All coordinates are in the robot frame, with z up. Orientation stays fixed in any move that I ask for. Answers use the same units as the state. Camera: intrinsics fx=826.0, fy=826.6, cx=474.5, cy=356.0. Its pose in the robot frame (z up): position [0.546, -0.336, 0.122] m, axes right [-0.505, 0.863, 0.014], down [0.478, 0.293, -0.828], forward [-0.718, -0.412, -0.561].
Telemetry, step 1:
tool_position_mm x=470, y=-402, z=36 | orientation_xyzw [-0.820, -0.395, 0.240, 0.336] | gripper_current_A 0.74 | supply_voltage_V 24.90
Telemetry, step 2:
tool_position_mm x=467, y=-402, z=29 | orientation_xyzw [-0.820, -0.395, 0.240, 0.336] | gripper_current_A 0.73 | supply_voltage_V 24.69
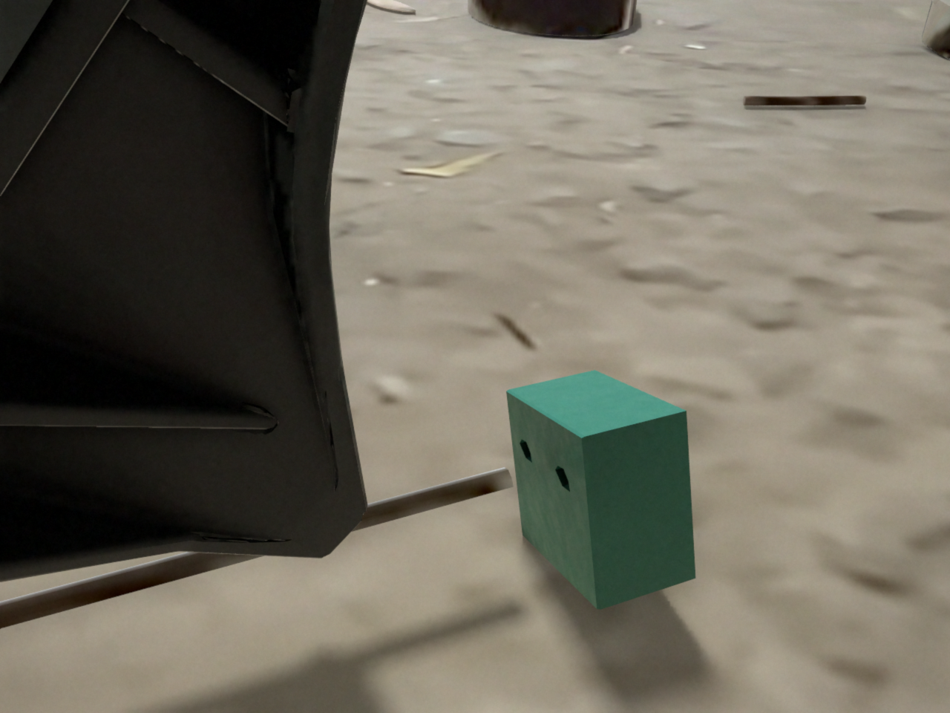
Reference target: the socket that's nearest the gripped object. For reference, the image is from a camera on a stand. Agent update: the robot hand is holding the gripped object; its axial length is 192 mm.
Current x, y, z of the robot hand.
x=467, y=-402, z=29
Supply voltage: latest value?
24.69 V
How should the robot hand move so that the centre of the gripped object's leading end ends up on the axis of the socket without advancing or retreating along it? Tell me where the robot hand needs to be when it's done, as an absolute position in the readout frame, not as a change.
x=464, y=-406, z=30
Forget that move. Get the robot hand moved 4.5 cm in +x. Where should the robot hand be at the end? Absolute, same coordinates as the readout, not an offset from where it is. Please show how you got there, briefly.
Now at x=467, y=-402, z=29
Move by x=45, y=0, z=0
x: 467 + 45 = 512
y: -402 + 0 = -402
z: 29 + 0 = 29
=> x=512, y=-402, z=29
